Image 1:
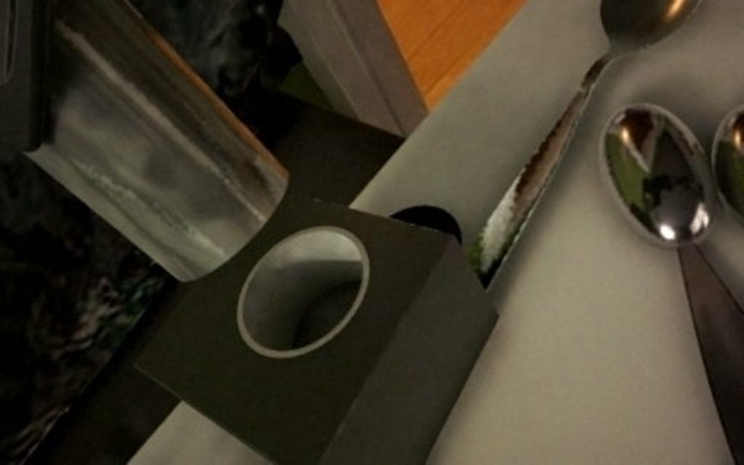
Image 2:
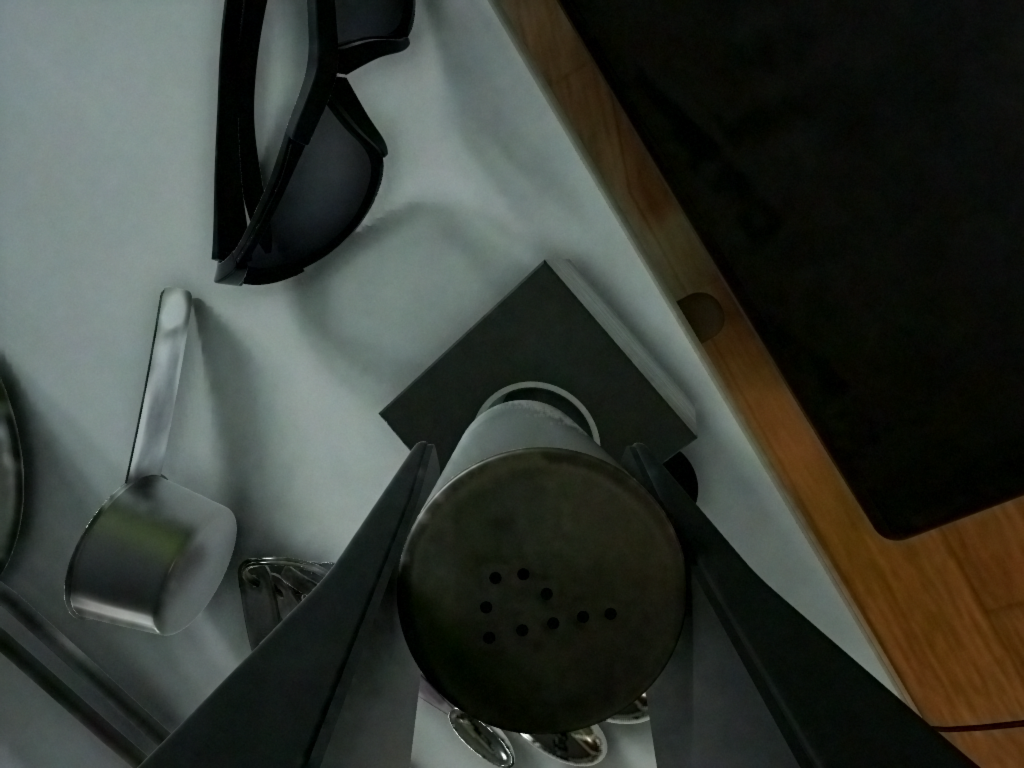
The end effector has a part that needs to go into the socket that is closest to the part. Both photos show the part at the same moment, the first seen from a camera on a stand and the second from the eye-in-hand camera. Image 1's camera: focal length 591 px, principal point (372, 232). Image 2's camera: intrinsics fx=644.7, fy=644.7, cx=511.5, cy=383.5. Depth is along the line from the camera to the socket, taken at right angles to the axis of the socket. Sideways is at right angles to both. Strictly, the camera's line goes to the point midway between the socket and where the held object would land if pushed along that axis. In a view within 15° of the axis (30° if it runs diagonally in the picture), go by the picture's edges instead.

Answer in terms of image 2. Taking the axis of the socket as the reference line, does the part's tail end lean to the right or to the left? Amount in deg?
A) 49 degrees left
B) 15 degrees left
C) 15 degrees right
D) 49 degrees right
C
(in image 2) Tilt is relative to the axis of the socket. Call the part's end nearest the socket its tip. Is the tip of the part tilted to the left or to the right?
The tip is tilted to the left.
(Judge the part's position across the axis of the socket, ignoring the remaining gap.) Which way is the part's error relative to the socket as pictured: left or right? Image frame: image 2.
Right
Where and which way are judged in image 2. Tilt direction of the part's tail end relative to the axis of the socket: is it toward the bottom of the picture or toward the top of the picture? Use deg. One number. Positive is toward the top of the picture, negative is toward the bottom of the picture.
+9
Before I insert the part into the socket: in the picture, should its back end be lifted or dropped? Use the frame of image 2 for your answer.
Dropped
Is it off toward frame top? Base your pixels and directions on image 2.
Yes
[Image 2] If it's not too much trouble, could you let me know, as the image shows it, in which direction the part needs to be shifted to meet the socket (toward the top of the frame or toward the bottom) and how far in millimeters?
Toward the bottom of the frame, 2.2 mm
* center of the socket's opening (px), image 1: (300, 287)
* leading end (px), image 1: (230, 221)
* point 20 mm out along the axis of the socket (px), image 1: (254, 240)
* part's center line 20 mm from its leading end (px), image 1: (158, 153)
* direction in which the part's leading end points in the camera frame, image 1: [0.59, 0.65, 0.48]
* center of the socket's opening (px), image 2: (534, 446)
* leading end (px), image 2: (523, 469)
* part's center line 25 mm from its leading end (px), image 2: (526, 491)
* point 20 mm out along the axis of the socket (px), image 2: (516, 470)
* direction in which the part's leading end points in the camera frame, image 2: [-0.01, -0.04, 1.00]
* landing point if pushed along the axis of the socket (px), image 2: (545, 439)
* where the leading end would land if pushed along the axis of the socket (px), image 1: (291, 281)
